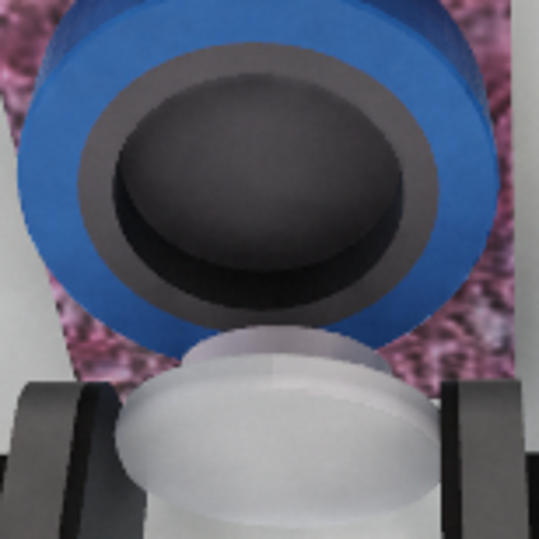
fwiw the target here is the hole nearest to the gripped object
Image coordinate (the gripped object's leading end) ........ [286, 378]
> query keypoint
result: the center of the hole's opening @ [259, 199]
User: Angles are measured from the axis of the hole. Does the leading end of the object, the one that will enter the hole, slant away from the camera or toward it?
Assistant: toward
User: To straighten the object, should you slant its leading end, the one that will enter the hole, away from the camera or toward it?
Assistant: away
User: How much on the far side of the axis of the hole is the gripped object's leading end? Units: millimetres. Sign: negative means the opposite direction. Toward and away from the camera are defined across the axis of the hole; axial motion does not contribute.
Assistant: -0.4
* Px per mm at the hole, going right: 9.6
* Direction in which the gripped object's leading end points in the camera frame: [0.02, -0.84, 0.54]
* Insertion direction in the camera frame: [-0.02, -0.61, 0.79]
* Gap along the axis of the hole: 27.5 mm
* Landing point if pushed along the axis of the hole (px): [290, 197]
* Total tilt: 20°
